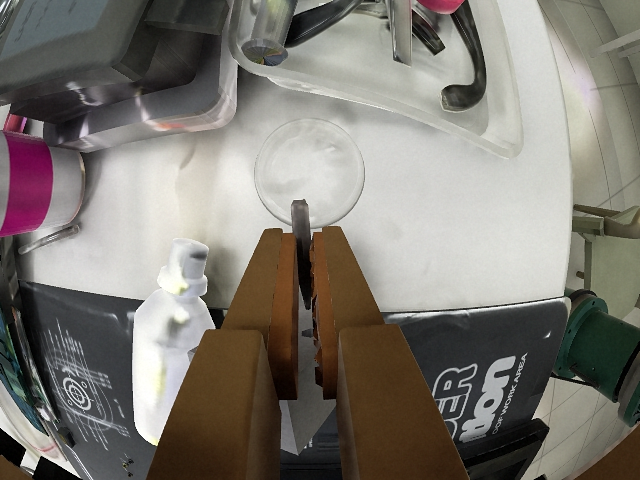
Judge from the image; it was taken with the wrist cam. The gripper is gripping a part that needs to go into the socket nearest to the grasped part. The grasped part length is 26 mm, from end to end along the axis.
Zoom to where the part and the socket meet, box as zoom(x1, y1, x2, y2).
zoom(190, 160, 430, 400)
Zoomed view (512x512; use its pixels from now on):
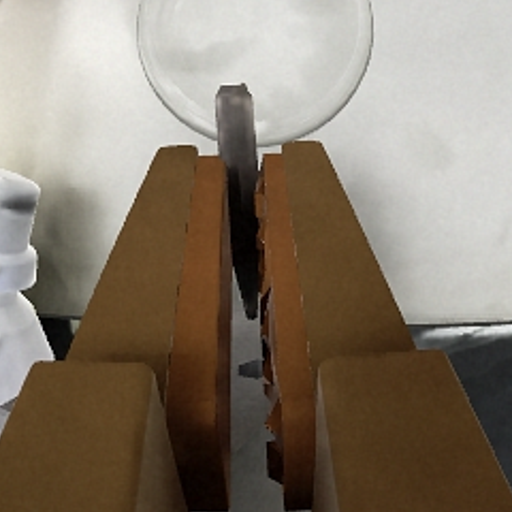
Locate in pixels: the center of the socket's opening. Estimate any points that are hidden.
(257, 368)
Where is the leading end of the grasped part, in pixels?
(252, 317)
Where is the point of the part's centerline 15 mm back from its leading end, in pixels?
(241, 190)
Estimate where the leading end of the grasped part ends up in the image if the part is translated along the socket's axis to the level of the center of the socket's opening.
(259, 388)
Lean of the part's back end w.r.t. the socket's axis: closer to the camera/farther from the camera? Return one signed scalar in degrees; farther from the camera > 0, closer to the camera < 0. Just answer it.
-5
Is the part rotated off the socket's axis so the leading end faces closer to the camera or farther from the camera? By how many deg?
5 degrees farther
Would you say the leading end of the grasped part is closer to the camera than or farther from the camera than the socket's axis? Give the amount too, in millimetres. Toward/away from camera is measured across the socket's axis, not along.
5 mm closer
